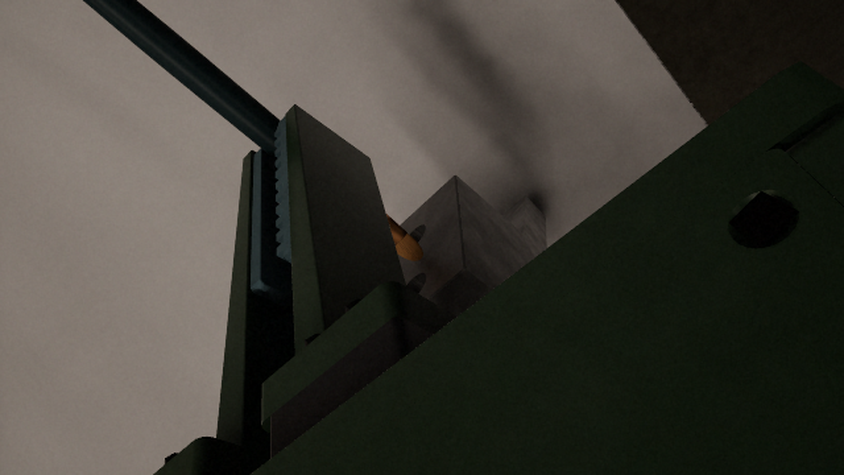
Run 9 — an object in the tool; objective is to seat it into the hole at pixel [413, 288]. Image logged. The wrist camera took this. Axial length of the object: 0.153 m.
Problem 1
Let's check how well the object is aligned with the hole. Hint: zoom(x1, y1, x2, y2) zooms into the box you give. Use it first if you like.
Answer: zoom(350, 210, 490, 350)
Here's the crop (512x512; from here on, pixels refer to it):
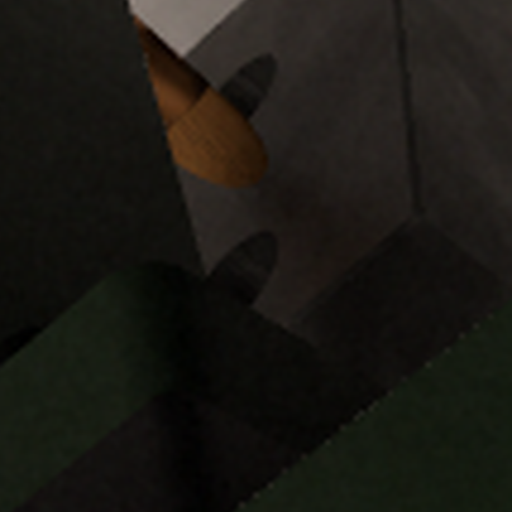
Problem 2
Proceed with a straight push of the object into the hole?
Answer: No. Move the object 7 mm toward the bottom of the picture and 7 mm toward the viewer. Then guide it straight in.
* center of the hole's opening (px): (231, 286)
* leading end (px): (259, 180)
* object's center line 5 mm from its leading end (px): (211, 140)
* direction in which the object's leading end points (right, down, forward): [0.70, 0.60, 0.40]
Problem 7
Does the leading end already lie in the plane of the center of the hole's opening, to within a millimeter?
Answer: yes
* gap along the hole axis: 0 mm
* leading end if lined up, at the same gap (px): (228, 283)
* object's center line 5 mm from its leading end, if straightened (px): (209, 141)
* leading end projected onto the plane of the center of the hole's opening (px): (262, 183)
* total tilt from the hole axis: 2 deg
